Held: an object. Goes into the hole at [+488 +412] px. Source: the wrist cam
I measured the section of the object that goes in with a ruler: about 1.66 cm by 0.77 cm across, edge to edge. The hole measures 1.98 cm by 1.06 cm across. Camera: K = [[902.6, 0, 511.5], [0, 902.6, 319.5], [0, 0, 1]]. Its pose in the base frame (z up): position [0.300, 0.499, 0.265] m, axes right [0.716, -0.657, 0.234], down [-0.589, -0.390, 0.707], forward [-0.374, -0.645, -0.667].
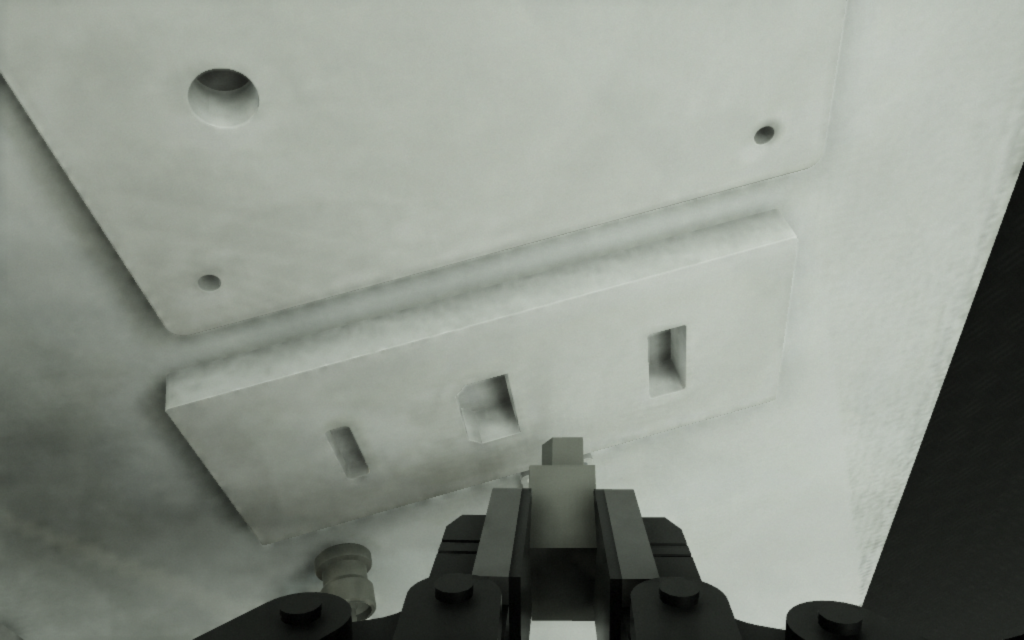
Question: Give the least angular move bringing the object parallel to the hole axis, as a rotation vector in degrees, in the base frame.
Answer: [16, 7, 0]
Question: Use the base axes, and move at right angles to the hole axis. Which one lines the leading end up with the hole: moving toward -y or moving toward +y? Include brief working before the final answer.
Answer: Move to the right ≈ -10.8 mm, along [0.85, -0.53, 0.00]
Move away from the viewer ≈ -6.4 mm, along [-0.53, -0.85, 0.00]
y: -10.8 × -0.53 + -6.4 × -0.85 = 11.2 mm
Answer: +y
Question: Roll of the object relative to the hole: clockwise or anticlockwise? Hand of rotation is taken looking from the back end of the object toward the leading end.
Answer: clockwise
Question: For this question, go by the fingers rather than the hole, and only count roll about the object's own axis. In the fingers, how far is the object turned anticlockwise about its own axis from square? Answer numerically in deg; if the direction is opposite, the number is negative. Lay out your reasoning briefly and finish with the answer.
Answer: Across its leading end, its midline runs from (543, 467) to (583, 466)
Square in the fingers, that would run from (543, 466) to (583, 467)
So it's rolled about 1° anticlockwise
Answer: 1
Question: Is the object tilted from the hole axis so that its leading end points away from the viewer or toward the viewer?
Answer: away
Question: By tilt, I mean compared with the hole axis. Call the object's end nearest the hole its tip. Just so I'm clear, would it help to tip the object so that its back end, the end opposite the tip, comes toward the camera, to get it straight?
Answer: No
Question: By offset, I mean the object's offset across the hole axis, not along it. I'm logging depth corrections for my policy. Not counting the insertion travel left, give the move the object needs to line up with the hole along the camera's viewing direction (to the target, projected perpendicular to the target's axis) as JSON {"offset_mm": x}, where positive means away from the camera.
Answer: {"offset_mm": -6.4}
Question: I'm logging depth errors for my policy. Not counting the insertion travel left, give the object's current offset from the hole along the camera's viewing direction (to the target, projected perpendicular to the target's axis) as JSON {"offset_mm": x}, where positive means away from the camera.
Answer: {"offset_mm": 6.4}
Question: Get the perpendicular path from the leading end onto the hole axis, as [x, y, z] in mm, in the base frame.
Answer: [-5.8, 11.1, 0.0]
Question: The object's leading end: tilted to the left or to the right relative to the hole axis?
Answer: right
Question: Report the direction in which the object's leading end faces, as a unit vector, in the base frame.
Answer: [0.11, -0.28, -0.95]
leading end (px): (563, 467)
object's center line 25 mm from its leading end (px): (563, 577)
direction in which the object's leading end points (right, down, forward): [0.04, -0.63, 0.77]
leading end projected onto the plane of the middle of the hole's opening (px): (545, 414)
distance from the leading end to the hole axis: 12.5 mm
